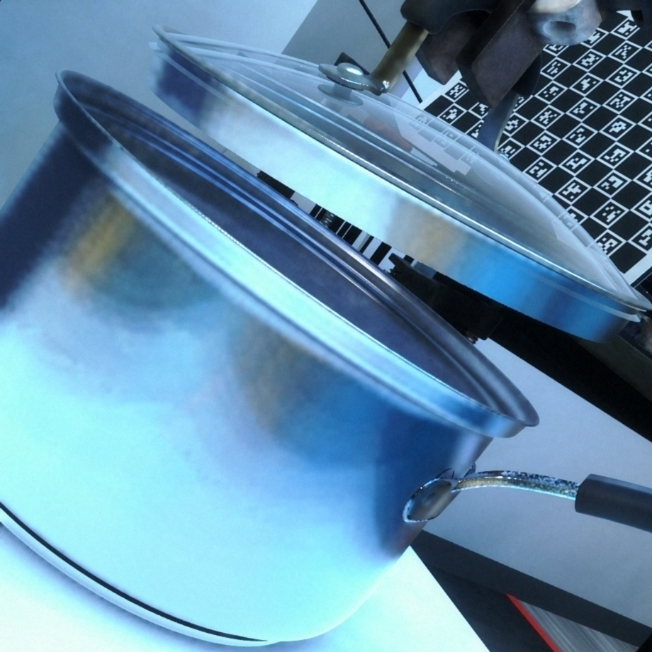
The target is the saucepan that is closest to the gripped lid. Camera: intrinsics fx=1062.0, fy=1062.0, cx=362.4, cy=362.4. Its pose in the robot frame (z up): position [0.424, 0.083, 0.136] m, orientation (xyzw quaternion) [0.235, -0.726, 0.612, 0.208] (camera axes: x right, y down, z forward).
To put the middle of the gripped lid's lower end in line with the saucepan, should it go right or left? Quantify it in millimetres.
11.8 mm left

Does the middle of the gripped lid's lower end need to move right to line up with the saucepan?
no

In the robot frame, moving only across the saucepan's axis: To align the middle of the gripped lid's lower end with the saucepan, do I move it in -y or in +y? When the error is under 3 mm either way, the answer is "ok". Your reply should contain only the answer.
ok

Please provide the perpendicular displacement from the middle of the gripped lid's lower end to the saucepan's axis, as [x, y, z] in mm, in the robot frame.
[11.8, -0.4, 0.0]

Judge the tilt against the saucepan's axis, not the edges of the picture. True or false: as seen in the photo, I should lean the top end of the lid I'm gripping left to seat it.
False

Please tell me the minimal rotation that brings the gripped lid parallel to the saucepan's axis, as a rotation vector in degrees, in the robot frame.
[3, -7, 0]

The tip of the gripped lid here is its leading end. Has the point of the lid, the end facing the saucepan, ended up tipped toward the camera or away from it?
Away from it

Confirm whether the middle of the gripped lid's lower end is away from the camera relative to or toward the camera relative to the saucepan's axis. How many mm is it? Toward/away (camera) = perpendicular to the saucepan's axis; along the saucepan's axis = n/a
Can't tell exactly from this view: probably between 3.0 mm toward and 9.0 mm away. I'd look again from closer, or from another side.

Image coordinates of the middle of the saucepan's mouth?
[310, 245]

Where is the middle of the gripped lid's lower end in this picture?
[384, 209]

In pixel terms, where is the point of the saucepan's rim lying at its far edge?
[327, 229]

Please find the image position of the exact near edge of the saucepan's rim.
[281, 274]

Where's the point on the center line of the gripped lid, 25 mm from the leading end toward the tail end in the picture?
[424, 135]

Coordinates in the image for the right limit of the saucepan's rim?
[531, 407]

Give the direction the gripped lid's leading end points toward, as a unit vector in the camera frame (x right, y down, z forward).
[-0.48, 0.85, 0.23]

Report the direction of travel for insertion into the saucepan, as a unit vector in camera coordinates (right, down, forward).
[-0.59, 0.79, 0.17]

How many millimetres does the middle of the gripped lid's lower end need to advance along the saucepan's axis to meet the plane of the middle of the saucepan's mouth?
22.6 mm

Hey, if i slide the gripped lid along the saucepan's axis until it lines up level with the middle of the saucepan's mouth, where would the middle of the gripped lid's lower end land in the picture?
[340, 268]

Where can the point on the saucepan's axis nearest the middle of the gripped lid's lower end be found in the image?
[353, 186]

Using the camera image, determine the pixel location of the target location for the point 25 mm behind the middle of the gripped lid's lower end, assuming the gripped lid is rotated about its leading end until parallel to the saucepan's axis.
[433, 141]
